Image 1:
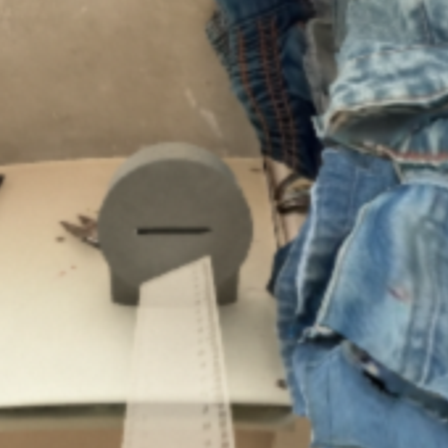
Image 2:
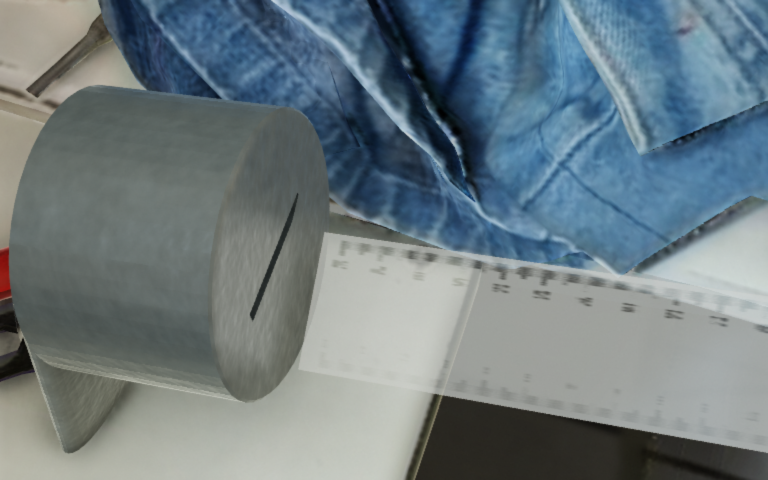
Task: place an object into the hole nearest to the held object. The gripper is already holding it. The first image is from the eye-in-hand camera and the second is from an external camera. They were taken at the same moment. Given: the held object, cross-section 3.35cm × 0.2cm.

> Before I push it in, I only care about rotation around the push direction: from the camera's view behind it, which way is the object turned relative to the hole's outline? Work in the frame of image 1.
Counterclockwise

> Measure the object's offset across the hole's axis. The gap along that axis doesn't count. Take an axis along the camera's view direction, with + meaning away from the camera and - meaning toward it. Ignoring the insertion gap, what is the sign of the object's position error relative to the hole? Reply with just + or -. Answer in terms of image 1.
+

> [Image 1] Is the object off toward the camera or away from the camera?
away from the camera

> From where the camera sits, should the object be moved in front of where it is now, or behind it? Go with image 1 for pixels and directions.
in front
